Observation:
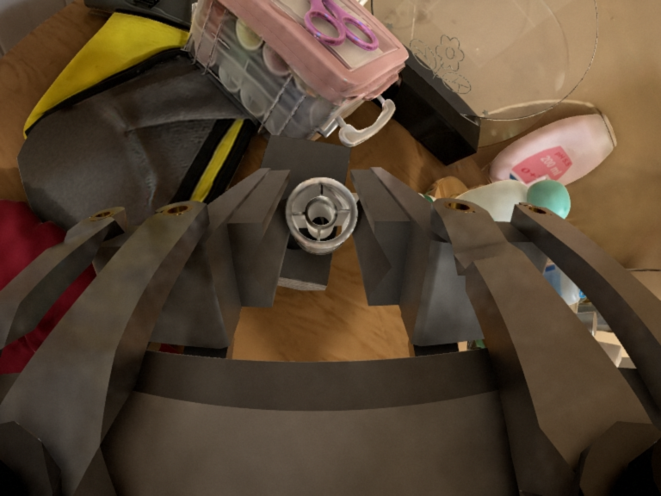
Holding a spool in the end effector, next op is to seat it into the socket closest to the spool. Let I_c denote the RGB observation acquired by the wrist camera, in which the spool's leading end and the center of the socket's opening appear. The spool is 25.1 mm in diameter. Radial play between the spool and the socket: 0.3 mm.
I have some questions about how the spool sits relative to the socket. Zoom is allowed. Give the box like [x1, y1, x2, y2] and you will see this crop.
[260, 140, 440, 320]
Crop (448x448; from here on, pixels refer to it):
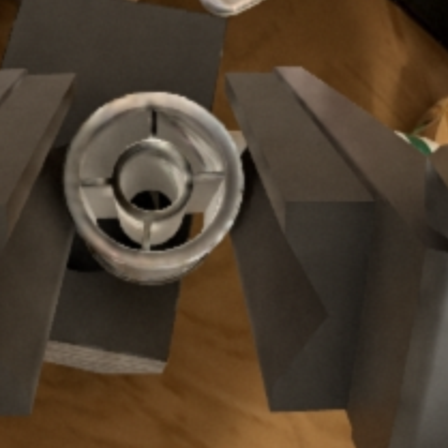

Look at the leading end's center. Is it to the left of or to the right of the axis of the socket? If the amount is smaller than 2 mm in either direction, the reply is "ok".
Right

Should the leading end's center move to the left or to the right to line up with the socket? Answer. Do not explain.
Left

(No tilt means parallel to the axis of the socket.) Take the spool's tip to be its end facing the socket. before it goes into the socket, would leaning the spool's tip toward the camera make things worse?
no

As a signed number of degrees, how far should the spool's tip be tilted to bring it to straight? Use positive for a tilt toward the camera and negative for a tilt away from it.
+8°

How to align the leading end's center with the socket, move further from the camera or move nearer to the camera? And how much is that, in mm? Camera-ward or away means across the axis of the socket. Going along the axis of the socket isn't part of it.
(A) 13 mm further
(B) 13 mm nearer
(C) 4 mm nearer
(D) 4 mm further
D

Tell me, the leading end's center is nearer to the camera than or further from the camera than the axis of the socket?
Nearer

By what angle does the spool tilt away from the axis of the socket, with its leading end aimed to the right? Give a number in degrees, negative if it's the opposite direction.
+1

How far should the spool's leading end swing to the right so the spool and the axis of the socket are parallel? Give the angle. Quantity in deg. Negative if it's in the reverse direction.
-1

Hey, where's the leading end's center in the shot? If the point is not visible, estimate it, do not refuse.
[150, 214]

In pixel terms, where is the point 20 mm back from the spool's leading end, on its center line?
[151, 195]

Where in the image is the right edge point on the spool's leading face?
[220, 209]

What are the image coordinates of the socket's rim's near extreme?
[93, 271]

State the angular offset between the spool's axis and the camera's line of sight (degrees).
8

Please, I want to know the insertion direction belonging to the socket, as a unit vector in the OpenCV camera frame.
[-0.05, 0.22, 0.97]

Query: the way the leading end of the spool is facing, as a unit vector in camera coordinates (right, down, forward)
[-0.04, 0.07, 1.00]

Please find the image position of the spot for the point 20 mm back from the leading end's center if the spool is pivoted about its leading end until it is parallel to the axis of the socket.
[153, 176]

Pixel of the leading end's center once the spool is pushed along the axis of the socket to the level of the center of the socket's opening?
[149, 221]
